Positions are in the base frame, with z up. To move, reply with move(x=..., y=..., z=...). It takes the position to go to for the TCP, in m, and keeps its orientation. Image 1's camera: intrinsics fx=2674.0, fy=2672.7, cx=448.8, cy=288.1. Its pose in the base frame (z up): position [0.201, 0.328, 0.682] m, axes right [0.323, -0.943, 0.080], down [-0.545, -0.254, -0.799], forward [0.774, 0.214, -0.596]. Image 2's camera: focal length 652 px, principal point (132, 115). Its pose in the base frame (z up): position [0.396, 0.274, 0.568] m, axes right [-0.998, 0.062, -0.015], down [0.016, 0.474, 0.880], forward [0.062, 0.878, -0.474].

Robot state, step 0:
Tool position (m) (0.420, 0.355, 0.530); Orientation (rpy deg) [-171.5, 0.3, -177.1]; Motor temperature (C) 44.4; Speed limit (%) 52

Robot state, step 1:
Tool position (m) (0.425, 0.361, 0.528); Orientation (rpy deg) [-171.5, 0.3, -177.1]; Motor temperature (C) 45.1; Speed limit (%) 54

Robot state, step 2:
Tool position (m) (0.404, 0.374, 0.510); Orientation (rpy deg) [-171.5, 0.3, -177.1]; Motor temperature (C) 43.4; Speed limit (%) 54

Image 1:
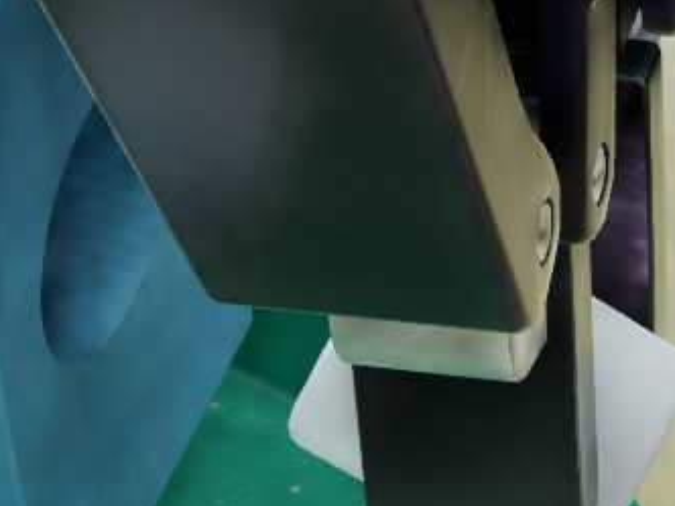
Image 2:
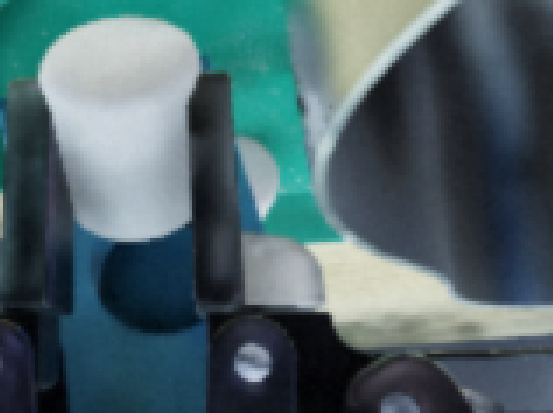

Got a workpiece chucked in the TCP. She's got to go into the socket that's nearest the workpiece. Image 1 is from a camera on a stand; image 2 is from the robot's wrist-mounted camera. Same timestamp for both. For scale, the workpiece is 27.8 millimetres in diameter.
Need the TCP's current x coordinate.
0.404 m
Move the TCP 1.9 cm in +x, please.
move(x=0.423, y=0.374, z=0.510)
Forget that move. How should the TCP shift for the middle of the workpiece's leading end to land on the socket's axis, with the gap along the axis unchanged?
move(x=0.400, y=0.374, z=0.517)
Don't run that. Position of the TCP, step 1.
(0.425, 0.361, 0.528)
